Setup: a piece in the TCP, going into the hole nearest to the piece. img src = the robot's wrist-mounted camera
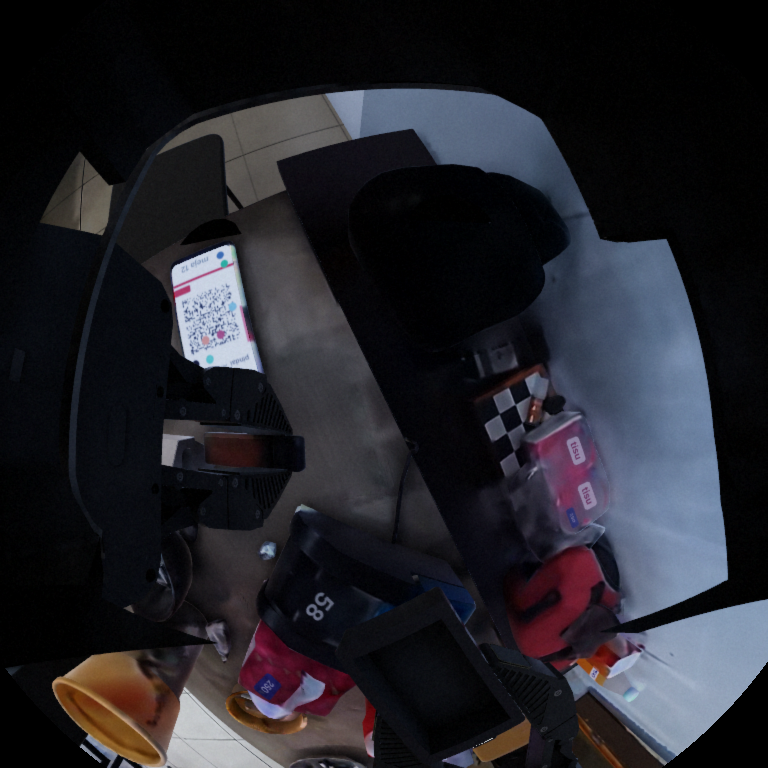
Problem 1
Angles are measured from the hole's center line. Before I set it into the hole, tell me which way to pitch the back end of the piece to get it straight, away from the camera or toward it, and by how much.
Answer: Away from the camera by 21°
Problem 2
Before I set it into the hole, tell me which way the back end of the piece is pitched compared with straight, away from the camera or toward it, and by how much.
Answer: Toward the camera by 21°
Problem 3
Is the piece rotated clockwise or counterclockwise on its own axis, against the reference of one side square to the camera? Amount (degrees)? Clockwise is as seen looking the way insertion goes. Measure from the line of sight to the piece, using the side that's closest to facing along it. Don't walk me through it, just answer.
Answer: counterclockwise, 9 deg
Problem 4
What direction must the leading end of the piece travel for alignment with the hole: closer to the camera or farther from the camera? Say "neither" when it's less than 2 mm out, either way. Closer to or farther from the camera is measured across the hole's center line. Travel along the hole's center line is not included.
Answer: closer
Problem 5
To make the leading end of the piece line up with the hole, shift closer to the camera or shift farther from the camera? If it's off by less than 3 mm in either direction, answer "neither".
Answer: closer
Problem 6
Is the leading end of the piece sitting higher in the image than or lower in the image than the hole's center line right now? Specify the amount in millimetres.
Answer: higher, 17 mm
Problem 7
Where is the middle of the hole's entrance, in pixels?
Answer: x=187, y=469
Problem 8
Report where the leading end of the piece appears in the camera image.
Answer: x=206, y=447
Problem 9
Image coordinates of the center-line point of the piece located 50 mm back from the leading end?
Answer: x=260, y=451
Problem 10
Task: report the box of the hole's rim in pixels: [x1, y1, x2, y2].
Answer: [181, 448, 193, 490]
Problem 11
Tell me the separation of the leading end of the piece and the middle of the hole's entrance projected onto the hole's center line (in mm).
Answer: 6 mm
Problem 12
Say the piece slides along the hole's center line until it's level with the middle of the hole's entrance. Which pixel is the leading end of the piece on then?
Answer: x=199, y=447
